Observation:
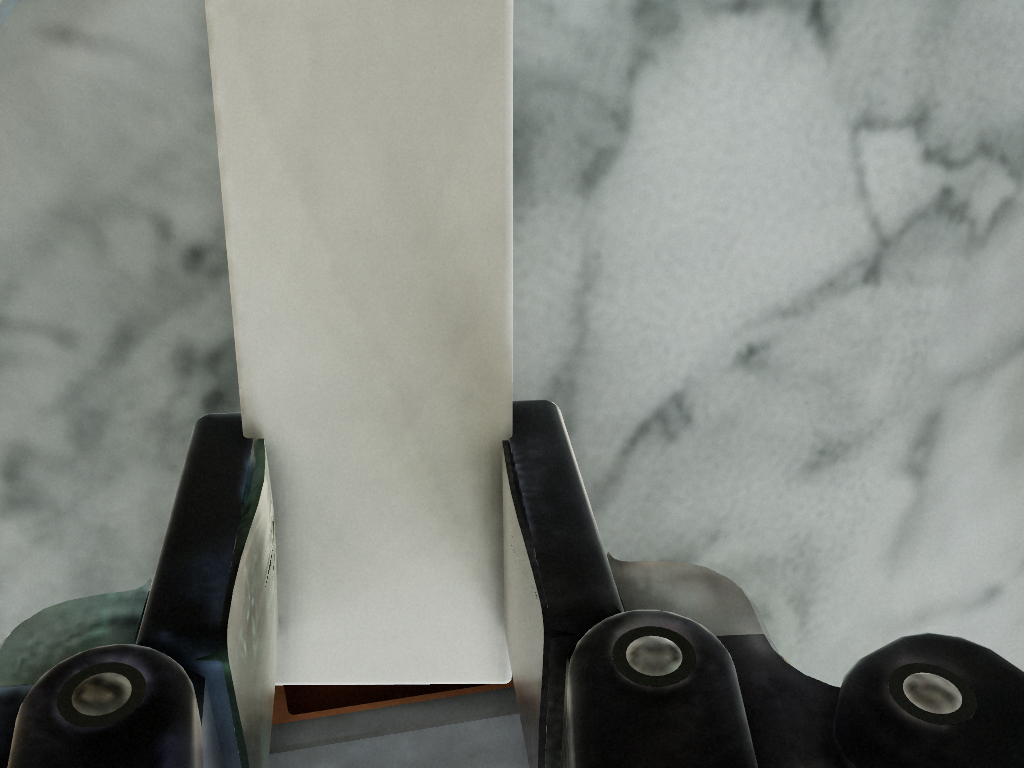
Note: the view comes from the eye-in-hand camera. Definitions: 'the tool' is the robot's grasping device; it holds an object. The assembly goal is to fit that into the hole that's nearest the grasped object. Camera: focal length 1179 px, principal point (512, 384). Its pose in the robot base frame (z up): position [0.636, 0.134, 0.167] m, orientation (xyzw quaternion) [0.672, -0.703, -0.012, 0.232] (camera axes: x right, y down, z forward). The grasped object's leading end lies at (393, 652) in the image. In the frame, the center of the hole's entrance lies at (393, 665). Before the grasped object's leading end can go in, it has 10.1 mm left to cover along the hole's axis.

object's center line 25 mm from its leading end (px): (384, 448)
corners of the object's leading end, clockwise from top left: (284, 620), (510, 619), (512, 686), (263, 688)
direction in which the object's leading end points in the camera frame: [0.00, 0.93, 0.36]
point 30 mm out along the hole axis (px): (386, 444)
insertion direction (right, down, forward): [-0.01, 0.94, 0.34]
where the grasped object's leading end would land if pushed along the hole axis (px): (395, 727)

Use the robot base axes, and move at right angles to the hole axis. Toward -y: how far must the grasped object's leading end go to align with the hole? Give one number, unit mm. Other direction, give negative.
+2.5

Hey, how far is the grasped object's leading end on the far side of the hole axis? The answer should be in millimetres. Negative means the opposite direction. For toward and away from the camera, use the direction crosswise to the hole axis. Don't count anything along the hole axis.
-12.6

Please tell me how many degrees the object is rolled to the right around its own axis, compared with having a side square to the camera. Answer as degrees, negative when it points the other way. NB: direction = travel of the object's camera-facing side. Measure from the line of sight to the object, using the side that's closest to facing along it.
-6

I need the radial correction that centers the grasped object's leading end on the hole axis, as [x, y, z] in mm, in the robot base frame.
[0.0, -2.5, -12.3]

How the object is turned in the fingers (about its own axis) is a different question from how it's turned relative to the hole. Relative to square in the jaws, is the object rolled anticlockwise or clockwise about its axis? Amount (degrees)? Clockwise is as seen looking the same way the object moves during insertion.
6 degrees clockwise

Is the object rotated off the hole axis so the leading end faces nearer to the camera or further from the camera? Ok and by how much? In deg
1 degree further

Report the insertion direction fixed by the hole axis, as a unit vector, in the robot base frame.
[-1.00, 0.00, 0.00]

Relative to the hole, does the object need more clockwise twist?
No.

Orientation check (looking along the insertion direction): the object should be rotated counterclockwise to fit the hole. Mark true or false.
True

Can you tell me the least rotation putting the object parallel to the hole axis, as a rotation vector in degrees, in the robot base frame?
[0, 1, -1]
